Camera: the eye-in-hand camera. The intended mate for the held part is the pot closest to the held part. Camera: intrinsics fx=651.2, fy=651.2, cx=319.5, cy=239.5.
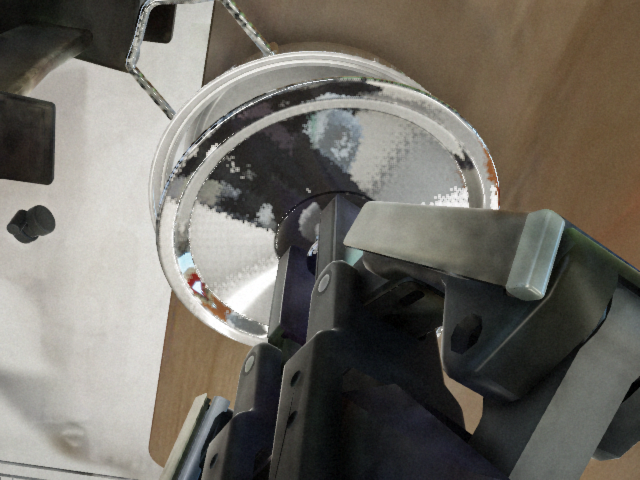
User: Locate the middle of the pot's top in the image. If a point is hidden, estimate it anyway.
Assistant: x=313, y=213
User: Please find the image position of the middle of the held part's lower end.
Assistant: x=331, y=233
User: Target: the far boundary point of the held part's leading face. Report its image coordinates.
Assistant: x=328, y=347
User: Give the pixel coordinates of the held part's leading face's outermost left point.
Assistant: x=157, y=250
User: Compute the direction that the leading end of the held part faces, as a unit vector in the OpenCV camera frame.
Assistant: [-0.15, -0.63, 0.76]
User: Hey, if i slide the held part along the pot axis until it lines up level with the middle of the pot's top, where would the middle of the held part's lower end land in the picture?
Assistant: x=331, y=213
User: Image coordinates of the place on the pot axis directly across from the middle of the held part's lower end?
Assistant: x=313, y=233
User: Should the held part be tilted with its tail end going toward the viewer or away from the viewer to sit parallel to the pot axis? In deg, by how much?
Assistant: Toward, 5°
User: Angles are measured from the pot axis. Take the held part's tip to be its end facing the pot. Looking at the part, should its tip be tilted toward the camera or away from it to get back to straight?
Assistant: away
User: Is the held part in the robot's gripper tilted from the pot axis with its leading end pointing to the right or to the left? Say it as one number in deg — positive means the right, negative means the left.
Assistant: -9
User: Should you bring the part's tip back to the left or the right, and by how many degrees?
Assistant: The right, 9°
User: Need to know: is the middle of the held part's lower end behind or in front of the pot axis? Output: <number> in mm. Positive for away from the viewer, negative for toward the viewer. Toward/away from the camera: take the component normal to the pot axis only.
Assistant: 0
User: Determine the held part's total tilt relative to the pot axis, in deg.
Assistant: 10°
